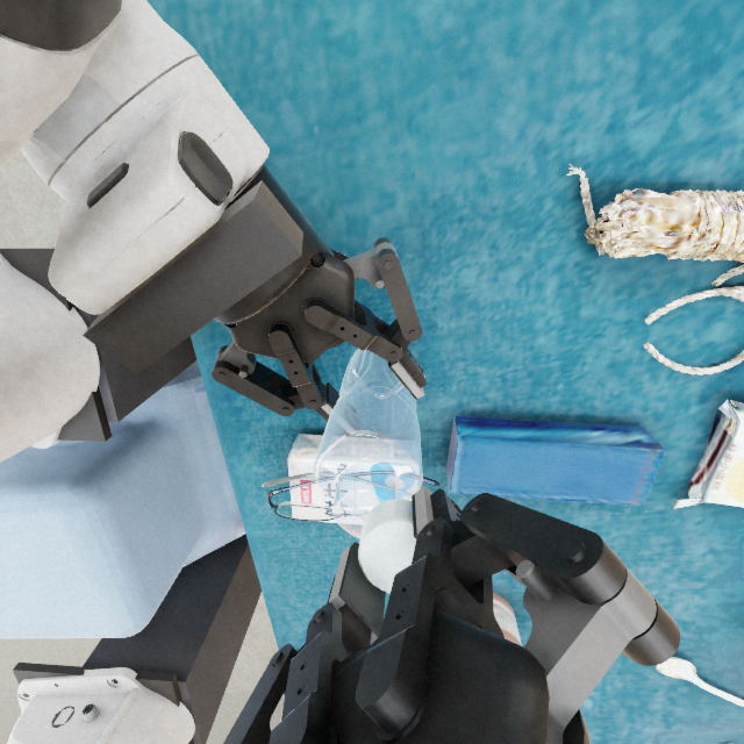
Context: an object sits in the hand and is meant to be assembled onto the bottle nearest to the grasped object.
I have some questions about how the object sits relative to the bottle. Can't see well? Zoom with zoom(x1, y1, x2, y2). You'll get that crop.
zoom(280, 430, 490, 640)
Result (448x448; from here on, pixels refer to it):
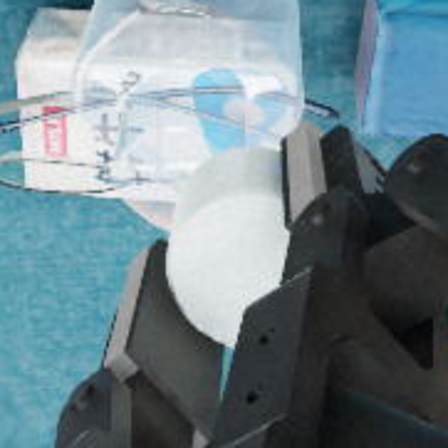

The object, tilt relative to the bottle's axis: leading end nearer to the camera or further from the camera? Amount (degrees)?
13° further

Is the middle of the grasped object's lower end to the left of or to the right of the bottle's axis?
Right

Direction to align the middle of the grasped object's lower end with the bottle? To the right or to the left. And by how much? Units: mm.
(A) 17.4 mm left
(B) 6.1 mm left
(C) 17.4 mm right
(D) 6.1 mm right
A

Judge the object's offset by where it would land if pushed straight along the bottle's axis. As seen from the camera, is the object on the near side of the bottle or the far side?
far
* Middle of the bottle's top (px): [176, 181]
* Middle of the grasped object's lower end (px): [256, 223]
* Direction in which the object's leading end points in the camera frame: [0.08, -0.16, 0.98]
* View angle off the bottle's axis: 41°
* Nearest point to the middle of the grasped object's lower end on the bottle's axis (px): [174, 200]
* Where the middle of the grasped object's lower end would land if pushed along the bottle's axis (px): [257, 204]
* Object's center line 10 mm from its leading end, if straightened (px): [256, 259]
